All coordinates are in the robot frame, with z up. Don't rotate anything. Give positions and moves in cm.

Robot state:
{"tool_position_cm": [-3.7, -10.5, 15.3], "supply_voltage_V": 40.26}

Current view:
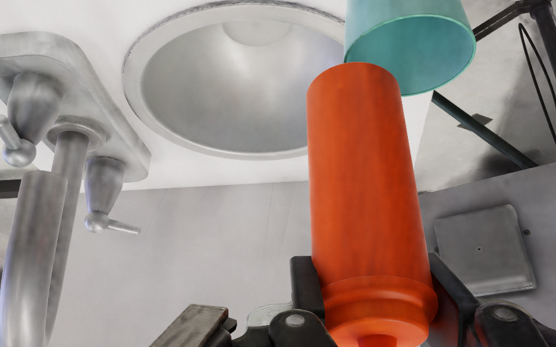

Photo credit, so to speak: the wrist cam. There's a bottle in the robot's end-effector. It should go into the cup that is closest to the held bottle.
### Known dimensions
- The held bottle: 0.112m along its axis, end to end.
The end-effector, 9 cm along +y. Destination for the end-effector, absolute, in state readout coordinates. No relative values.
[-3.7, -1.5, 15.3]
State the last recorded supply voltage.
40.26 V
